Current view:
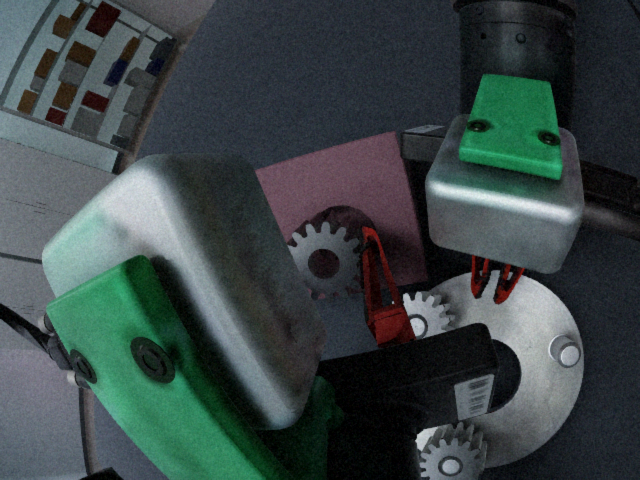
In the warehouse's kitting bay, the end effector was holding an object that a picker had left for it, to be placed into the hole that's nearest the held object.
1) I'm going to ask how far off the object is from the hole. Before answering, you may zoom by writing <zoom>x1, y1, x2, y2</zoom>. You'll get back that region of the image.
<zoom>240, 170, 410, 340</zoom>
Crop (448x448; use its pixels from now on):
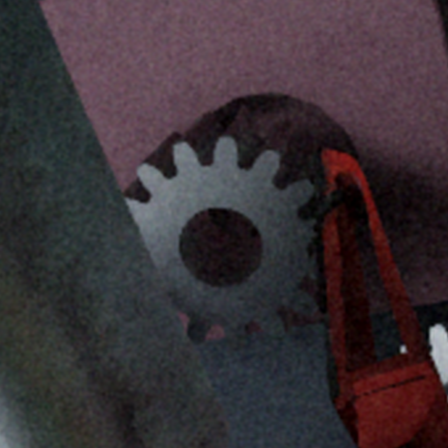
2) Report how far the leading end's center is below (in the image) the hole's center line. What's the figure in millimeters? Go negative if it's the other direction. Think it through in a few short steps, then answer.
Leading end at (241, 205), hole at (267, 192)
Gap along the axis ≈ 7.8 mm
Pushed straight in, it lands at (250, 202)
Its miss has a component of 10.2 px toward the bottom of the picture
Scale that way ≈ 4.51 px/mm
Offset = 10.2 / 4.51 = 2.3 mm
=> 2.3
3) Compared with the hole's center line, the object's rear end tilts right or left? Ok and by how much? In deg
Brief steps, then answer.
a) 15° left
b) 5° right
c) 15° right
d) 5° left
Leading end at (241, 205)
20 mm back along its center line: (226, 238)
If it were straight, that would be at (216, 213)
The difference has a component of 9.1 px right
At about 5.12 px/mm, that's 9.1 / 5.12 = 1.8 mm
Its rear end leans asin(1.8 / 20) = 5° that way, so its leading end points left
=> b
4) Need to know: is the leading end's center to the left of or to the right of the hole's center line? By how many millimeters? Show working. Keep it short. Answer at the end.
Leading end at (241, 205), hole at (267, 192)
Gap along the axis ≈ 7.8 mm
Pushed straight in, it lands at (250, 202)
Its miss has a component of 16.7 px left
Scale that way ≈ 4.41 px/mm
Offset = 16.7 / 4.41 = 3.8 mm
=> left, 3.8 mm
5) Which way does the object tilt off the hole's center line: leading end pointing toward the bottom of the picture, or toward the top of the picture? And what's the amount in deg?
up, 13°
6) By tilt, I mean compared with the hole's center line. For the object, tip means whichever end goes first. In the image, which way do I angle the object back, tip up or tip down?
Tip down
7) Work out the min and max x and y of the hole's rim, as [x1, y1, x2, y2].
[172, 93, 365, 290]
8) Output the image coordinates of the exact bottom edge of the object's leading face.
(244, 296)
